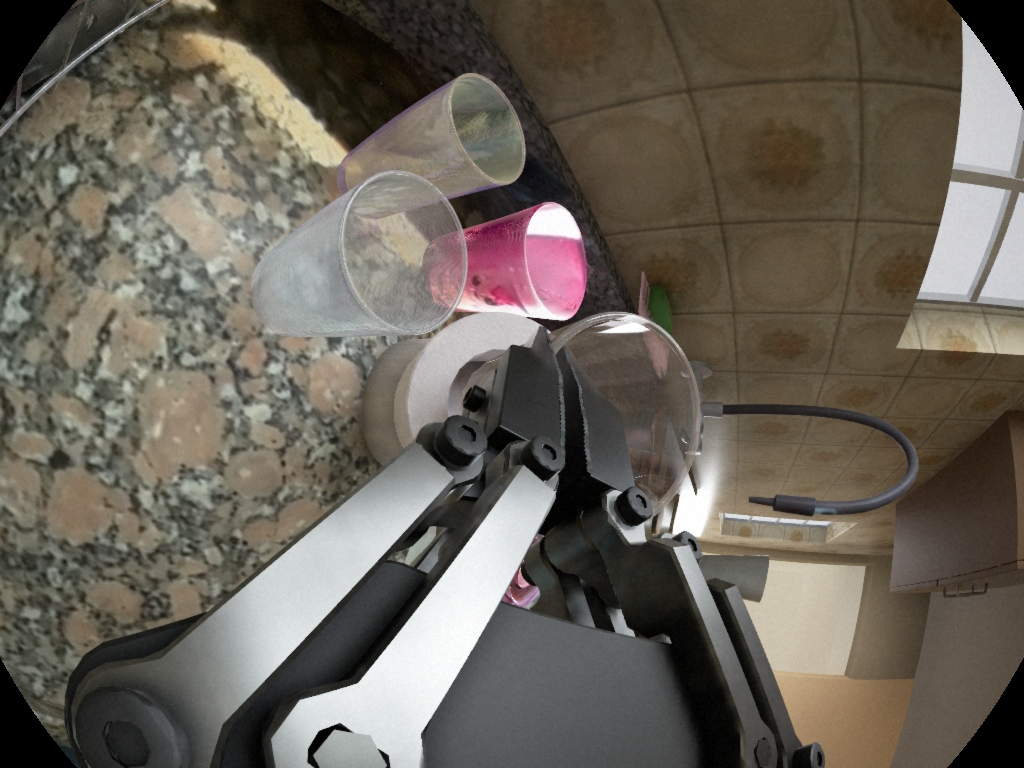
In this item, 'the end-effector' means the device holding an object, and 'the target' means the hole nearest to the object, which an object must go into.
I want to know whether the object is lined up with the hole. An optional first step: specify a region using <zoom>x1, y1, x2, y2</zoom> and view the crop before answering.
<zoom>400, 320, 710, 630</zoom>
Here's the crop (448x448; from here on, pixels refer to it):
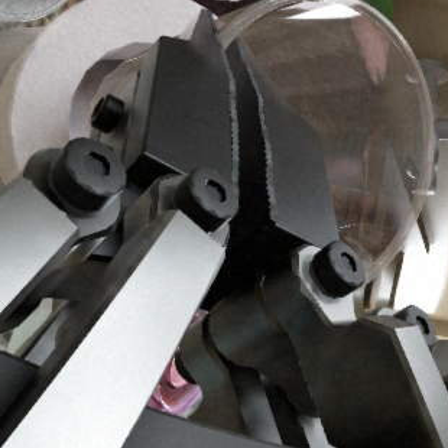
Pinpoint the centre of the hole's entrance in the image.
(151, 125)
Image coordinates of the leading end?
(156, 126)
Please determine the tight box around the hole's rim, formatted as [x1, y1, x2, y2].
[67, 42, 226, 209]
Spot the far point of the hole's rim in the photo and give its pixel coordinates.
(225, 116)
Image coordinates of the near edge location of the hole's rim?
(68, 135)
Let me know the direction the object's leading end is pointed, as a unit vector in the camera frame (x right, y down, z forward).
[-0.38, 0.00, 0.93]
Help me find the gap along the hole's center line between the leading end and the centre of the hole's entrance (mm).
4.4 mm
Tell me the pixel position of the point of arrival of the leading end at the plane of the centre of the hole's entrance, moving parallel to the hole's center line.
(151, 127)
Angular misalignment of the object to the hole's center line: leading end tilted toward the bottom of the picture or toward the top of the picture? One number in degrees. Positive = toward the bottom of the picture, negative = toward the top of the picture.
-5.8
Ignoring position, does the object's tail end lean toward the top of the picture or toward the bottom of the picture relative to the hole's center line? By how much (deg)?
Down, 5.8 degrees
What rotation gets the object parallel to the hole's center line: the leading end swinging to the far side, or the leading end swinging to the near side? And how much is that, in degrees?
Near side, 1.0 degrees
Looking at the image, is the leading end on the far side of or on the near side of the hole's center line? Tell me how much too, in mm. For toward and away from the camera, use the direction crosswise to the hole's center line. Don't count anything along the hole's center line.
0.0 mm
